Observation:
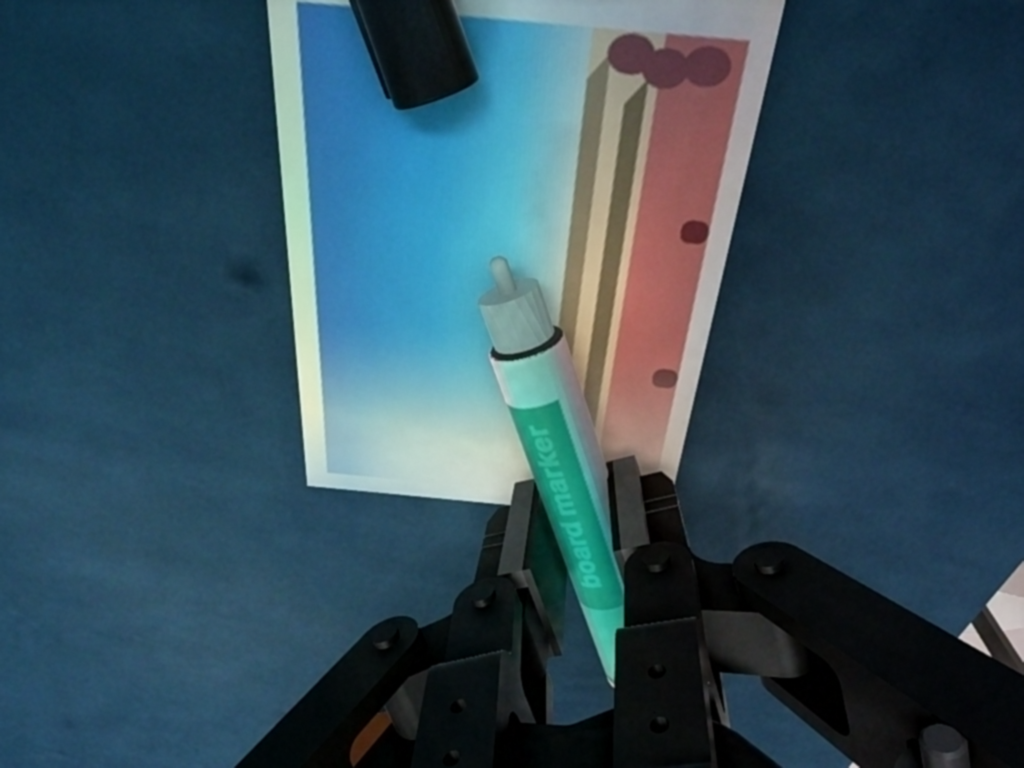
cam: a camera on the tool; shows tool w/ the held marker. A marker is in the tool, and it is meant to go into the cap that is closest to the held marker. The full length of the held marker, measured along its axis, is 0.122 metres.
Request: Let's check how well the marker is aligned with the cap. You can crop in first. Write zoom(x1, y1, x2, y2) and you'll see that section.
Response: zoom(210, 0, 750, 540)
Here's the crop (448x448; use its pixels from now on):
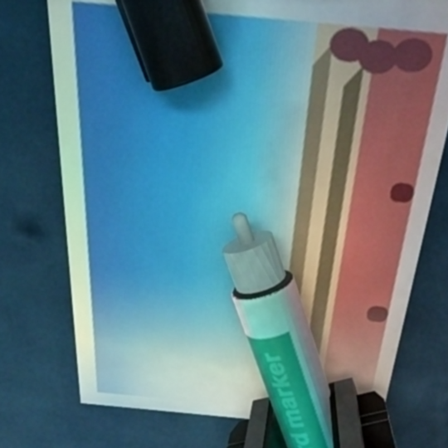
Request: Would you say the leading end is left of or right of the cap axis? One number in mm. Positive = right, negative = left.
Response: 0
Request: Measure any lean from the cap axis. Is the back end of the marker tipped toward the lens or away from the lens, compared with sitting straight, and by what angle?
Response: Toward the lens, 4°
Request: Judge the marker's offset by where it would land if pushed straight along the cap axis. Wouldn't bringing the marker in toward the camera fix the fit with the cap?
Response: No
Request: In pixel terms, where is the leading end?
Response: (237, 212)
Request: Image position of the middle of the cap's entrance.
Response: (188, 78)
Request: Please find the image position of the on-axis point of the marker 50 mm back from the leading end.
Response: (297, 387)
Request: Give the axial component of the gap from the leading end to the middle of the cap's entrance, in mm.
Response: 30 mm
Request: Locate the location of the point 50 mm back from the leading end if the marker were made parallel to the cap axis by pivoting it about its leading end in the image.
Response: (295, 380)
